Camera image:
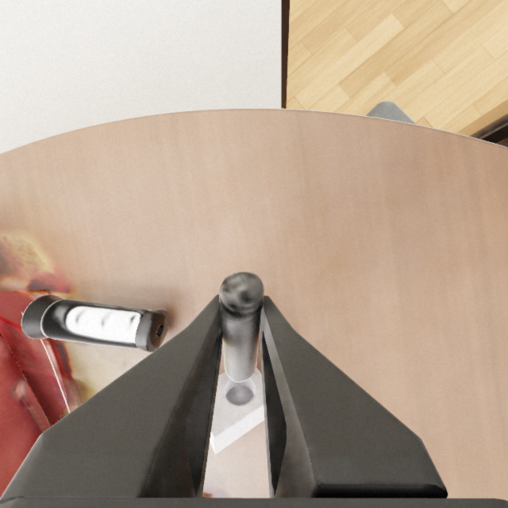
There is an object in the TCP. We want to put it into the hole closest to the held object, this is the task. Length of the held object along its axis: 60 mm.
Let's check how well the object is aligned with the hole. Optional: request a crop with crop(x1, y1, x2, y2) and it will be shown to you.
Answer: crop(170, 270, 320, 420)
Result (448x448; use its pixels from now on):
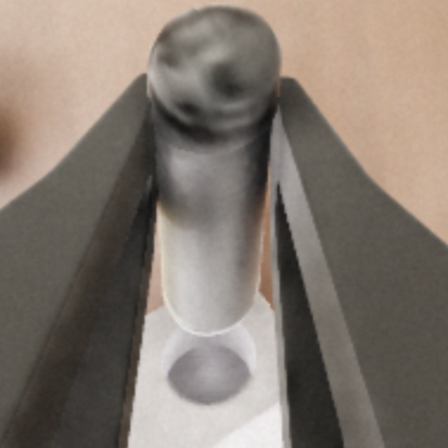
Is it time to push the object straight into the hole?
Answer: Yes. It's lined up and straight, so guide it straight in.
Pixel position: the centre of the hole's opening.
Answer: [208, 356]
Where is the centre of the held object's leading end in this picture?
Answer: [209, 298]
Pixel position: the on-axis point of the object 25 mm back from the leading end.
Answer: [209, 208]
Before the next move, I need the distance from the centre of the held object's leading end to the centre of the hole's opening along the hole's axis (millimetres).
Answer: 18.0
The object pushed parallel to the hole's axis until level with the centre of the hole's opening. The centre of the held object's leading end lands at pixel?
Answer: [208, 354]
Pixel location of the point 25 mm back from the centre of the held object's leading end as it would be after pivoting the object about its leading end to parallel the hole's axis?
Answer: [211, 206]
